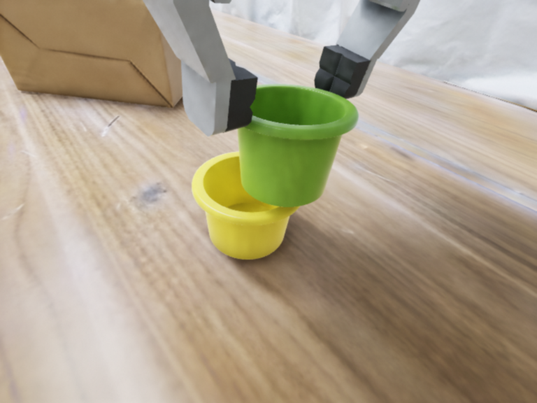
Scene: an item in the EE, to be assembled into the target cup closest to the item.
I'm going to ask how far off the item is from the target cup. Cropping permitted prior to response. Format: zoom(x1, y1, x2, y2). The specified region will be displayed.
zoom(180, 20, 440, 280)
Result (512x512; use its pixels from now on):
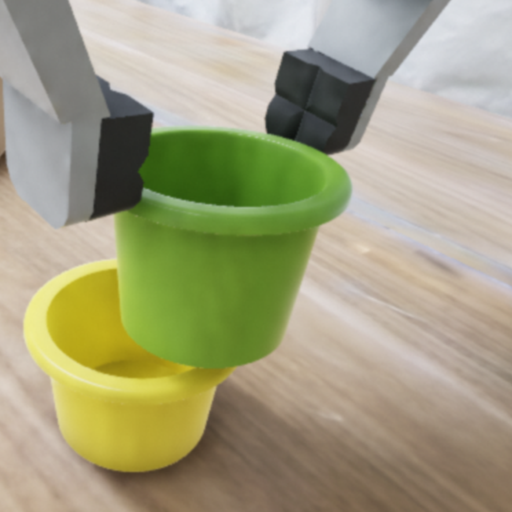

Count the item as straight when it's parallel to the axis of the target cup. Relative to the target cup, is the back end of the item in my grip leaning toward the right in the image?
No

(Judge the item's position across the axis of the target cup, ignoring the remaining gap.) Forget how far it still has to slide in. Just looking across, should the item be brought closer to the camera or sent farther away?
farther away

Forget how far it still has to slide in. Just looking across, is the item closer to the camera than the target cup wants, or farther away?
closer

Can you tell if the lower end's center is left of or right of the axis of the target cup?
right

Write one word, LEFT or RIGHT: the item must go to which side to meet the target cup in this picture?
LEFT

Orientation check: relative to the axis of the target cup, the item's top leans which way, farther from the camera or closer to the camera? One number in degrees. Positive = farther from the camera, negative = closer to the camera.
+3

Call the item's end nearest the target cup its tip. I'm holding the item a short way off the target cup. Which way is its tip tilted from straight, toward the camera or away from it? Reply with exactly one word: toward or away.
toward

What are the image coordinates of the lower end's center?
(203, 316)

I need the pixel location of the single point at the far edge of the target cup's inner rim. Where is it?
(146, 266)

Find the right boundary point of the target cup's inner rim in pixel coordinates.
(228, 324)

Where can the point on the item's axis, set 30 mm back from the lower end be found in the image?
(217, 194)

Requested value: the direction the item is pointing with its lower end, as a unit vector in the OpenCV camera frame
[-0.06, 0.78, 0.63]

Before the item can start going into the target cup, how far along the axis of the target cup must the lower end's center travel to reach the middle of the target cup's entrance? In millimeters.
4 mm

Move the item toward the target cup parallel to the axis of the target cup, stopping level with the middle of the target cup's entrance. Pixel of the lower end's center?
(201, 329)

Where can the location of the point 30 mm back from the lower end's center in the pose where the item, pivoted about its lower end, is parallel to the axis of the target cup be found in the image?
(222, 197)
